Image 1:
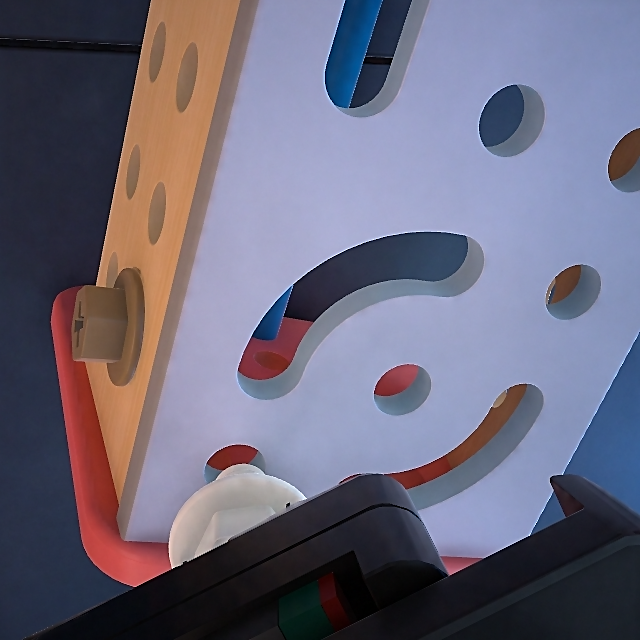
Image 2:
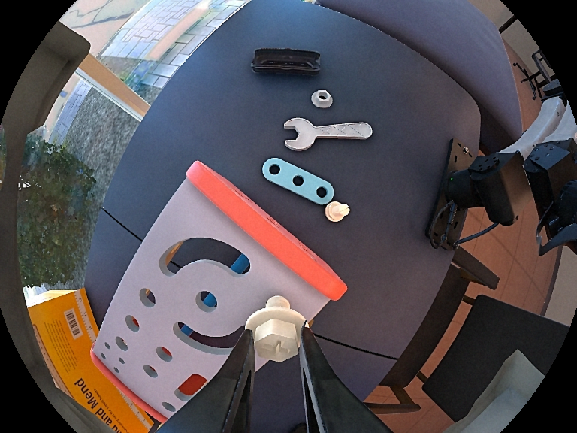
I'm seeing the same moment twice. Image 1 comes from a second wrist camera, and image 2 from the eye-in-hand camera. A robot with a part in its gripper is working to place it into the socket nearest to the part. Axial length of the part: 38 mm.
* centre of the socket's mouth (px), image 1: (235, 469)
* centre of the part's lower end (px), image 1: (241, 484)
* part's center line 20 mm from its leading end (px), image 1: (245, 527)
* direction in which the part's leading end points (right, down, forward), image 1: [-0.15, -0.25, 0.96]
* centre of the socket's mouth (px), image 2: (277, 307)
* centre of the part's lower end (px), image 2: (277, 303)
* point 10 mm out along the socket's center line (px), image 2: (276, 313)
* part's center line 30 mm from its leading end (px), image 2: (276, 337)
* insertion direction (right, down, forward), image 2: [-0.02, 0.03, 1.00]
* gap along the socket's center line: 2 mm
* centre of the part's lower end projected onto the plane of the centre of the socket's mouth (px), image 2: (277, 302)
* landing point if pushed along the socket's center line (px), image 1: (240, 479)

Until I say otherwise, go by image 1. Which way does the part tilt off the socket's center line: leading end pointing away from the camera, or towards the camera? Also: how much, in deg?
away, 14°

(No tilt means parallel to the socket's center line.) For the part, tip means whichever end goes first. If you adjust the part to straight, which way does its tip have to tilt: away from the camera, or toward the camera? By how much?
Toward the camera, 14 degrees

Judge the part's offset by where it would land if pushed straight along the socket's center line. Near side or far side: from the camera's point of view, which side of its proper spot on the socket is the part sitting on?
Far side

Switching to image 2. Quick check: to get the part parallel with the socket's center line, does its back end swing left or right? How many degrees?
left, 1°
